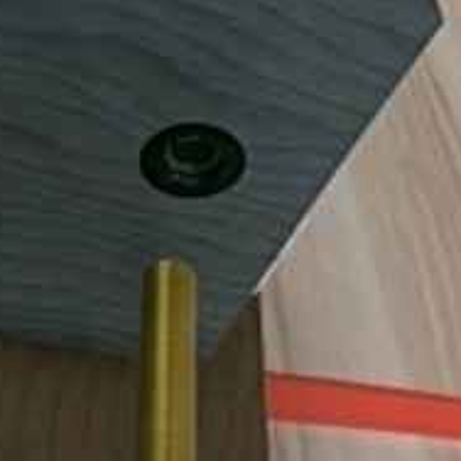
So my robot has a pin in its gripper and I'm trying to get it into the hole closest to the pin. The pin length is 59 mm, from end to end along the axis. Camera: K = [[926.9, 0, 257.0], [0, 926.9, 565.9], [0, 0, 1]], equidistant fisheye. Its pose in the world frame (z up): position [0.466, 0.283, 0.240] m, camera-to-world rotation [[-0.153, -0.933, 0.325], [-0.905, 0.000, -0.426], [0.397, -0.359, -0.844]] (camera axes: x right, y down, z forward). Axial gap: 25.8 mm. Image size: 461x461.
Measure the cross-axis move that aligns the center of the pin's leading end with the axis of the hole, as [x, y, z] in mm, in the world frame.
[-0.4, -2.9, 0.8]

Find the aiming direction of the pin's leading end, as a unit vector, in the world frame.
[0.99, -0.13, 0.00]

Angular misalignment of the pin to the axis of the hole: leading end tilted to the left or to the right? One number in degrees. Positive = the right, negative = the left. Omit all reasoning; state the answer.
-1
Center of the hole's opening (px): (192, 161)
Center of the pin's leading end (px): (168, 275)
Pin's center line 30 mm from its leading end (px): (164, 446)
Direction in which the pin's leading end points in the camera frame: [-0.03, -0.93, 0.38]
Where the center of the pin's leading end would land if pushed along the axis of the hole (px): (174, 160)
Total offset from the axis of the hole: 3.0 mm
